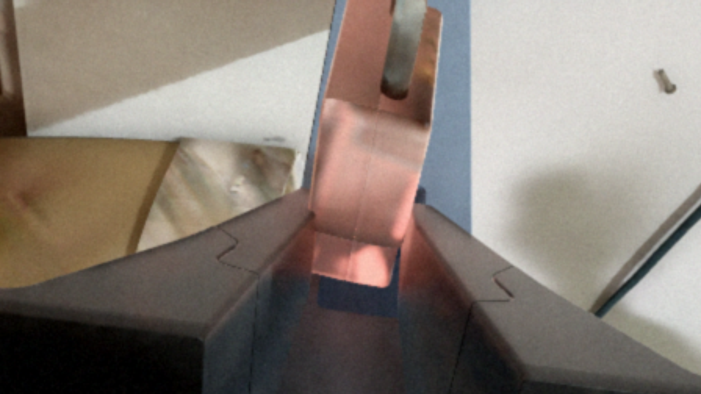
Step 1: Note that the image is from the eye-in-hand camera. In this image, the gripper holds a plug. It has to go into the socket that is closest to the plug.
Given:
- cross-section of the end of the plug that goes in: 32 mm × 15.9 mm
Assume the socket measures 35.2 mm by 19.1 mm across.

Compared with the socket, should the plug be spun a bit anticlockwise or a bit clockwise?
anticlockwise

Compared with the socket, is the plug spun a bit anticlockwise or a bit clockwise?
clockwise

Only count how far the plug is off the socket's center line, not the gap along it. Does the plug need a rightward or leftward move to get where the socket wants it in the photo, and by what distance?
Rightward, 4.1 mm

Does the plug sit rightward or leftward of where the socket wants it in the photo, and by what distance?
Leftward, 4.1 mm

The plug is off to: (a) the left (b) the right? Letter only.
a

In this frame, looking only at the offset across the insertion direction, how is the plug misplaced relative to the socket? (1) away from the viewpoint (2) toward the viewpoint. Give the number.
2

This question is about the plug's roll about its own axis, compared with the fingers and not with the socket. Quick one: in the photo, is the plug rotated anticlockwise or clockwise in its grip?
It's rotated clockwise in its grip.
